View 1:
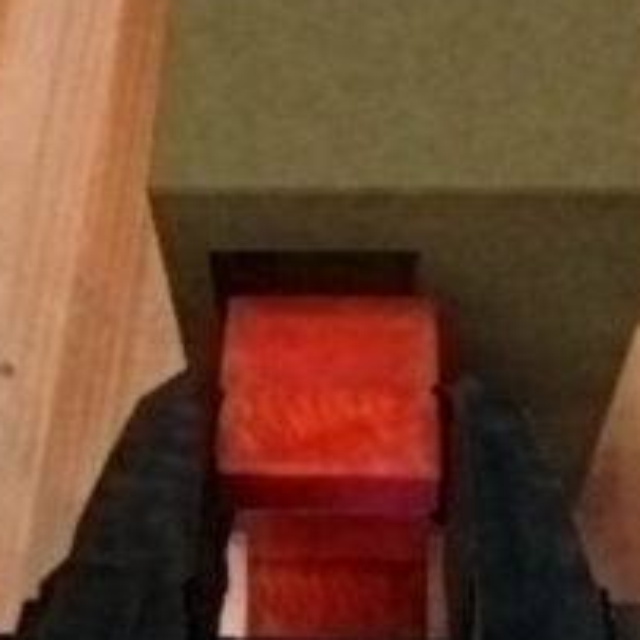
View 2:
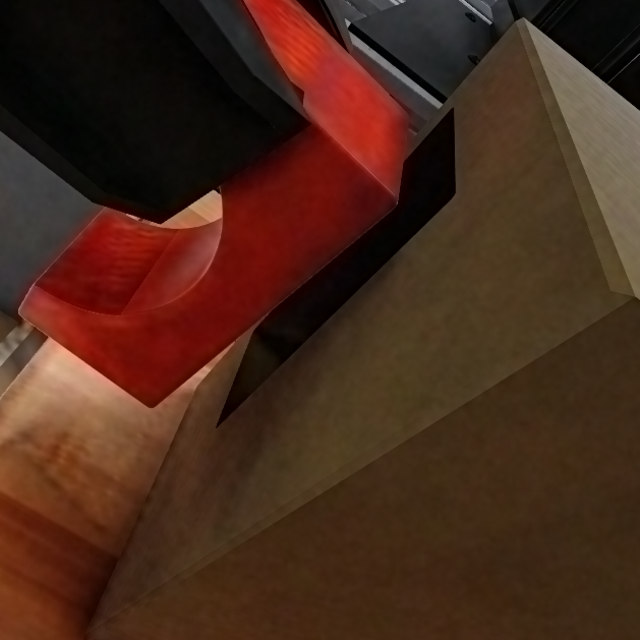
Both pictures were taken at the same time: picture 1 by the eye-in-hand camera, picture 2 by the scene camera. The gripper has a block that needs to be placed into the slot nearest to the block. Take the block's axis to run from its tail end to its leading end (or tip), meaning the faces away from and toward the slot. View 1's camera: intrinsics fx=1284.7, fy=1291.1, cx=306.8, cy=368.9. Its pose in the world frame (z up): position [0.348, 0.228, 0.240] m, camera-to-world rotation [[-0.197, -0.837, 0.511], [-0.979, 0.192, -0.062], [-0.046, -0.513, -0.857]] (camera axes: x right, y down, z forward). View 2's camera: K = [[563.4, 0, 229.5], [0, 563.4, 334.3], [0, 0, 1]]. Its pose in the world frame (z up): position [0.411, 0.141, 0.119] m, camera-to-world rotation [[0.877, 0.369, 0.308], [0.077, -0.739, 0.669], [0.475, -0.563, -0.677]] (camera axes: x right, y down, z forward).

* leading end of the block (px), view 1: (337, 422)
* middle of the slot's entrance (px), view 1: (320, 366)
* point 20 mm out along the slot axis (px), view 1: (317, 481)
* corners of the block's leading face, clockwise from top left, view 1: (229, 292), (436, 293), (423, 524), (259, 522)
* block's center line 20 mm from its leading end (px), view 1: (333, 533)
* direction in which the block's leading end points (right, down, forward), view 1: [0.04, -0.79, 0.62]
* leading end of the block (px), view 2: (269, 279)
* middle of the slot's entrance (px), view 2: (321, 285)
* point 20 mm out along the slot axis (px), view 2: (223, 220)
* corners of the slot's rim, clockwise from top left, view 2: (453, 105), (455, 194), (214, 429), (253, 331)
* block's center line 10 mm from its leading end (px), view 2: (223, 241)
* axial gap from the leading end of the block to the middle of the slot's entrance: 0.82 cm
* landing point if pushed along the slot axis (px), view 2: (308, 305)
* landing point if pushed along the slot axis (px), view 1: (338, 376)

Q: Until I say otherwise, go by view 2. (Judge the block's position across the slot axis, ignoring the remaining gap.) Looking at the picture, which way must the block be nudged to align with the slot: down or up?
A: Up

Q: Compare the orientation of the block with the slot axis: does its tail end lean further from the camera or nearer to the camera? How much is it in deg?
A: 4.0° nearer

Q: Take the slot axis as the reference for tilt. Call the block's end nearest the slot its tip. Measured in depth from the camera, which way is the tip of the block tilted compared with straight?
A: Away from the camera

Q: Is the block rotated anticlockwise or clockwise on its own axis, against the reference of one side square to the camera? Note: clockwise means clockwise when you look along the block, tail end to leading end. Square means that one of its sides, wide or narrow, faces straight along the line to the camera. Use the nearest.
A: clockwise

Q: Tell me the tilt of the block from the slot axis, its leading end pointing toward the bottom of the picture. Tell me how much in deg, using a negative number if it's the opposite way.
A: 6.1

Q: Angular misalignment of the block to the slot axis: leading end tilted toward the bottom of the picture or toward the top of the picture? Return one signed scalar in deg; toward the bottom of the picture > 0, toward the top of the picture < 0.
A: 6.1
